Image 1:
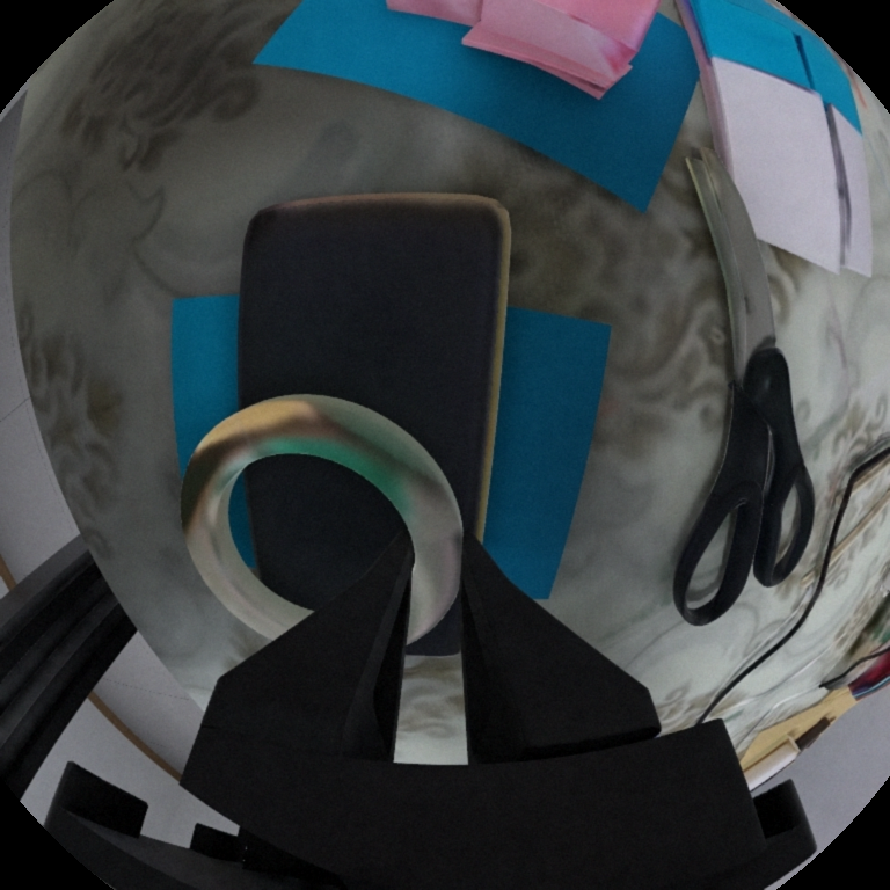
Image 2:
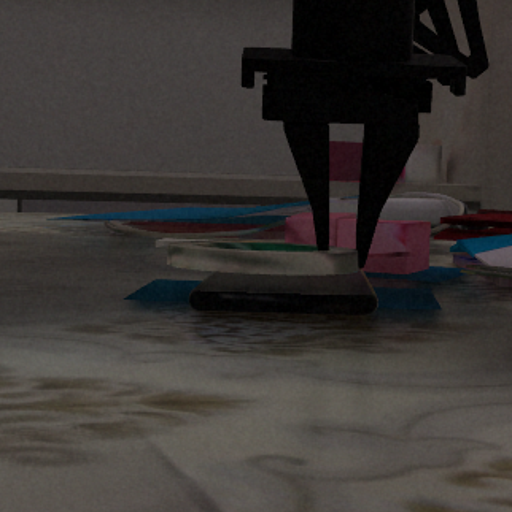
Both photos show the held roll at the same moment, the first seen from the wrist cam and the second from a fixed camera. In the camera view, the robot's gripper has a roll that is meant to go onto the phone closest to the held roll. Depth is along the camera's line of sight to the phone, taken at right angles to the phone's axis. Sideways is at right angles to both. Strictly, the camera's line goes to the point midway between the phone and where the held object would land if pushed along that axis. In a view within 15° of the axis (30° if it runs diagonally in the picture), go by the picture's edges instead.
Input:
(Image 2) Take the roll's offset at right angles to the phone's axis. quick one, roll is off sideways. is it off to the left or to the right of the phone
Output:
to the left
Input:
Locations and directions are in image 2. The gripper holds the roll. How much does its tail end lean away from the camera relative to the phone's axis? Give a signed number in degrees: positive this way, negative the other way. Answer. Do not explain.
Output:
1
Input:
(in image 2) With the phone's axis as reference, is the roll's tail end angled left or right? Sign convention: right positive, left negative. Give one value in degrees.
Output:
0
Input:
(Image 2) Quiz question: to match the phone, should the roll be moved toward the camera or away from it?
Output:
Away from it
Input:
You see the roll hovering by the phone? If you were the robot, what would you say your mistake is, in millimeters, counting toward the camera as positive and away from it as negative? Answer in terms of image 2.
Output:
+21 mm
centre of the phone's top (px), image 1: (354, 472)
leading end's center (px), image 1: (316, 539)
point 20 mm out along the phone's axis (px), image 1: (337, 501)
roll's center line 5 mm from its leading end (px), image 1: (312, 547)
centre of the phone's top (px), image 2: (287, 276)
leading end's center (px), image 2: (263, 266)
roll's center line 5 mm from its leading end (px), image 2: (263, 256)
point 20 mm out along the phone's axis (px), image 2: (288, 236)
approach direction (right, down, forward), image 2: [-0.04, 1.00, 0.09]
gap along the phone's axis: 6 mm
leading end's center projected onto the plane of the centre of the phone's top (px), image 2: (262, 279)
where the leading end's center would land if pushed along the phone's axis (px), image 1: (321, 529)
